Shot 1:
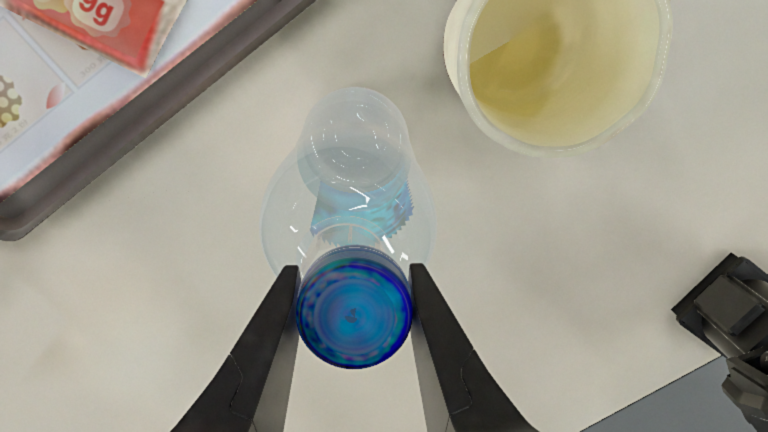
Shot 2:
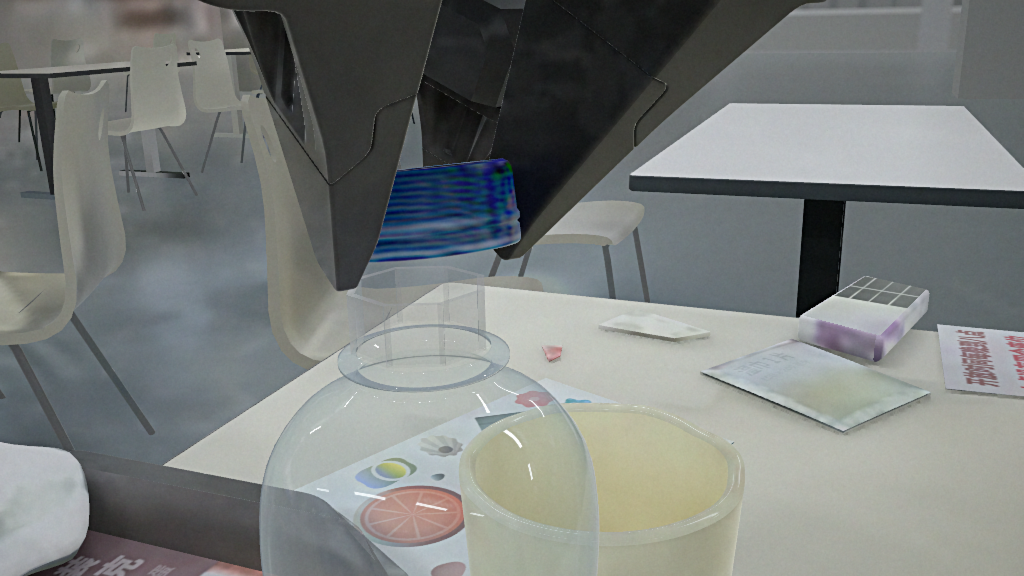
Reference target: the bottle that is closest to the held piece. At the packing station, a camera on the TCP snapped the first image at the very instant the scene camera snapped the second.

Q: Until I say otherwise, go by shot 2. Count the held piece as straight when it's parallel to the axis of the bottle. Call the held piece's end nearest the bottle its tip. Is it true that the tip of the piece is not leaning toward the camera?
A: No
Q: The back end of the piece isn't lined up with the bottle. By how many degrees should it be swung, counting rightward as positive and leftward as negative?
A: +4.2°
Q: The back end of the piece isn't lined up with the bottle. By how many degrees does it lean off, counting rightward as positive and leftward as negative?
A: -4.2°
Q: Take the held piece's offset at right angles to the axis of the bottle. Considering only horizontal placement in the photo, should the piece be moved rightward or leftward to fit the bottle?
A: It should be moved leftward.
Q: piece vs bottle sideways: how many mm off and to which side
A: 4 mm, right
